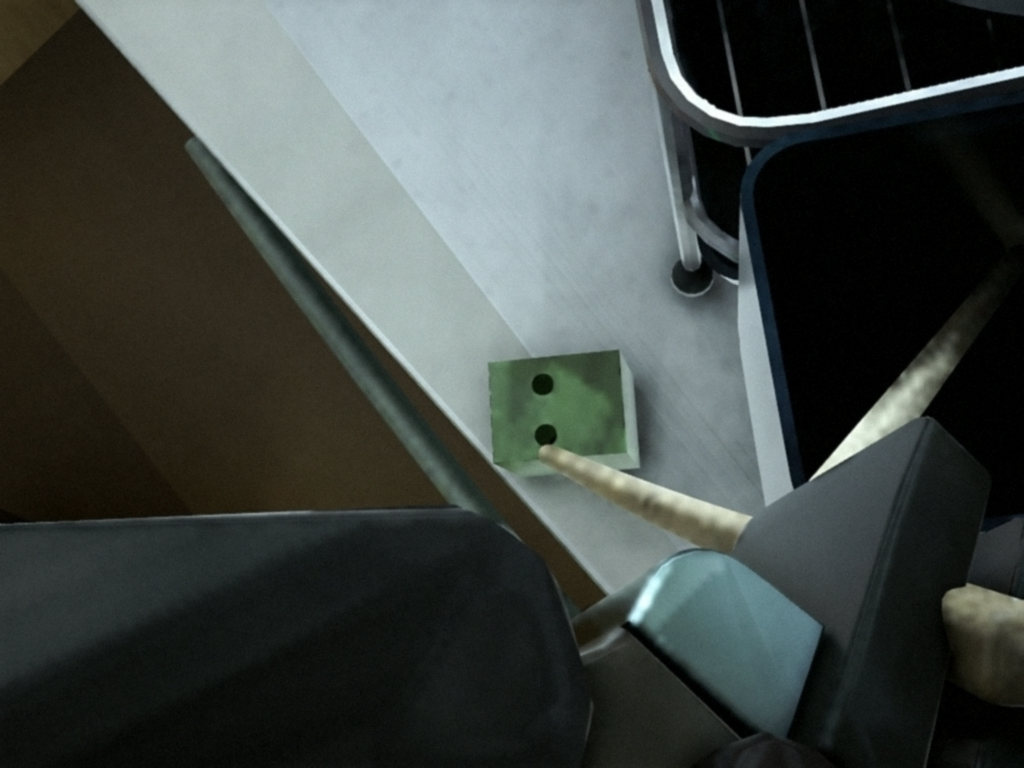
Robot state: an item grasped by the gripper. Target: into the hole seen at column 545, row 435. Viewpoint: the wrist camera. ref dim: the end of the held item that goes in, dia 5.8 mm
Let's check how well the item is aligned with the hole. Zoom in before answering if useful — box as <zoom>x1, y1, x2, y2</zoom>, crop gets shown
<zoom>500, 410, 620, 530</zoom>
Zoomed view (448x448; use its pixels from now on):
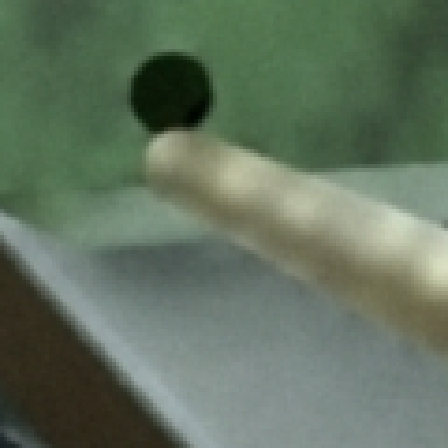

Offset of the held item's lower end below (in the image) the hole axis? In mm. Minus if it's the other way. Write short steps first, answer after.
Leading end at [178, 166], hole at [171, 93]
Gap along the axis ≈ 13.5 mm
Pushed straight in, it lands at [207, 185]
Its miss has a component of 92.7 px toward the bottom of the picture
Scale that way ≈ 12.67 px/mm
Offset = 92.7 / 12.67 = 7.3 mm
Final answer: 7.3

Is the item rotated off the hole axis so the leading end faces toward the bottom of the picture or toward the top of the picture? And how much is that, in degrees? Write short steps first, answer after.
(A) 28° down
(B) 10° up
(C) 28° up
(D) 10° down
Leading end at [178, 166]
50 mm back along its center line: [277, 208]
If it were straight, that would be at [45, 77]
The difference has a component of 131.4 px toward the bottom of the picture
At about 15.8 px/mm, that's 131.4 / 15.8 = 8.3 mm
Its back end leans asin(8.3 / 50) = 10° that way, so its leading end points toward the top of the picture
Final answer: B
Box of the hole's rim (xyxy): [130, 52, 212, 135]
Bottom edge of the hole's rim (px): [171, 136]
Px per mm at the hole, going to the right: 12.5
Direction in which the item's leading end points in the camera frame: [-0.09, 0.01, 1.00]
